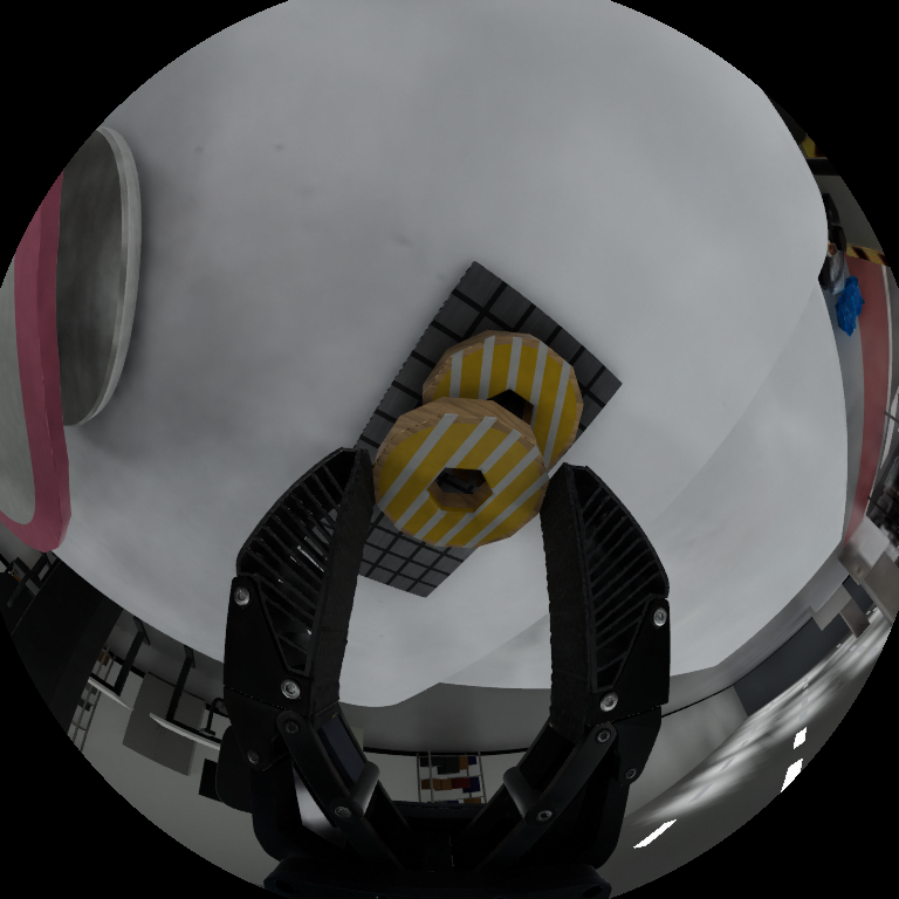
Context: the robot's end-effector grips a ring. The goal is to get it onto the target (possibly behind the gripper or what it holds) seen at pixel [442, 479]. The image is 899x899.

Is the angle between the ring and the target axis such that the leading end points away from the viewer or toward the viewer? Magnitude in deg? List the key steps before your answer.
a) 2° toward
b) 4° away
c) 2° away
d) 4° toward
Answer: Leading end at [460, 471]
10 mm back along its center line: [460, 491]
If it were straight, that would be at [463, 489]
The difference has a component of 1.9 px away from the viewer
At about 2.57 px/mm, that's 1.9 / 2.57 = 0.7 mm
Its rear end leans asin(0.7 / 10) = 4° that way, so its leading end points toward the viewer
Answer: d
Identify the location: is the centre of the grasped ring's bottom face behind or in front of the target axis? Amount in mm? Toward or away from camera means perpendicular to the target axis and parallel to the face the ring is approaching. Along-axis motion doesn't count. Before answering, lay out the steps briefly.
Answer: Leading end at [460, 471], target at [442, 479]
Gap along the axis ≈ 14.7 mm
Pushed straight on, it lands at [455, 449]
Its miss has a component of 27.6 px toward the viewer
Scale that way ≈ 2.21 px/mm
Offset = 27.6 / 2.21 = 12.5 mm
Answer: 12.5 mm in front
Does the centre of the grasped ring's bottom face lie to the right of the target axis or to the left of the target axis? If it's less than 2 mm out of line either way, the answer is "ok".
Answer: right
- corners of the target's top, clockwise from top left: [474, 259], [624, 383], [425, 598], [299, 550]
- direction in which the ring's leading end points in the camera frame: [0.03, -0.57, 0.82]
